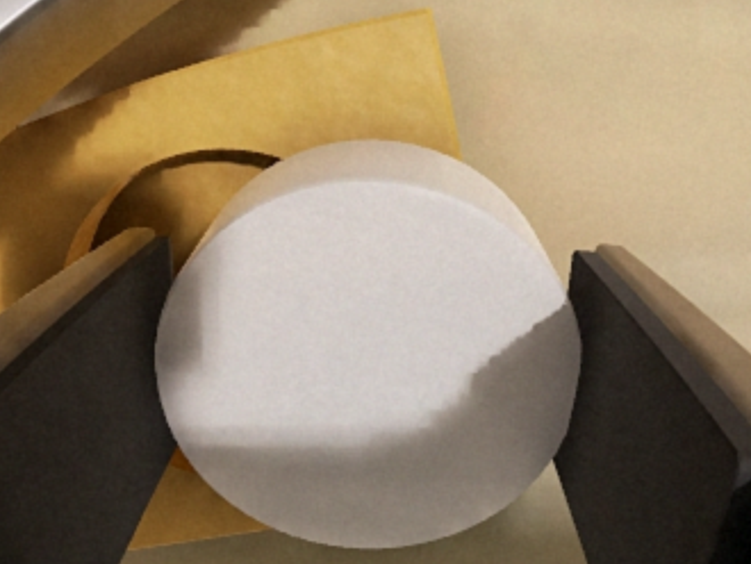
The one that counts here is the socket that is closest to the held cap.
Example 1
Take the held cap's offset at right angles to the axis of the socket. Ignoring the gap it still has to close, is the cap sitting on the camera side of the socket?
Yes
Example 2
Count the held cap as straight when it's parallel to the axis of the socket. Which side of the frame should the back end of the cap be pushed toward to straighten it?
Left
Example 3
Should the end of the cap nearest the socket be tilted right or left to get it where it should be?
right
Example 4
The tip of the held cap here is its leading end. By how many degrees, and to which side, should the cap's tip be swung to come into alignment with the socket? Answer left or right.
1.6 degrees, right
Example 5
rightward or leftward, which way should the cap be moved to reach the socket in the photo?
leftward
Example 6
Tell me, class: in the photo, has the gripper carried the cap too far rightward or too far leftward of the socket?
It has carried it too far rightward.
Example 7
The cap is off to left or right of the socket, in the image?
Right
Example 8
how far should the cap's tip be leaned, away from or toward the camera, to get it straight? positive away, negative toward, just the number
+4.3°
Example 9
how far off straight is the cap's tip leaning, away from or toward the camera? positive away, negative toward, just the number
-4.3°
